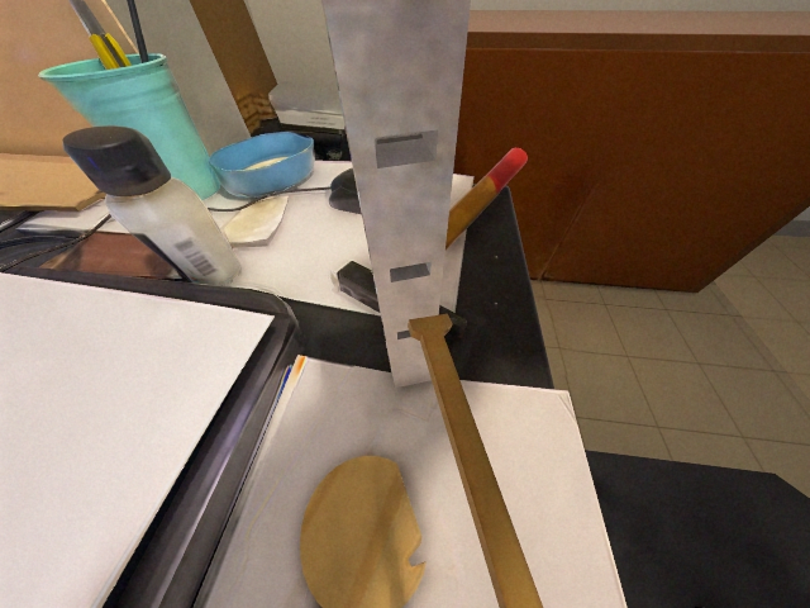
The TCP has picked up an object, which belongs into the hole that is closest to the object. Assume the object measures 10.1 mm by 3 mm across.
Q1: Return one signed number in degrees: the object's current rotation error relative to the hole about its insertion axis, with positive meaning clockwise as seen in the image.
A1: 6.1
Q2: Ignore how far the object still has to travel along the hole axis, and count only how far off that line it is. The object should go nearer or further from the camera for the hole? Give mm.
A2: Further, 4.4 mm.
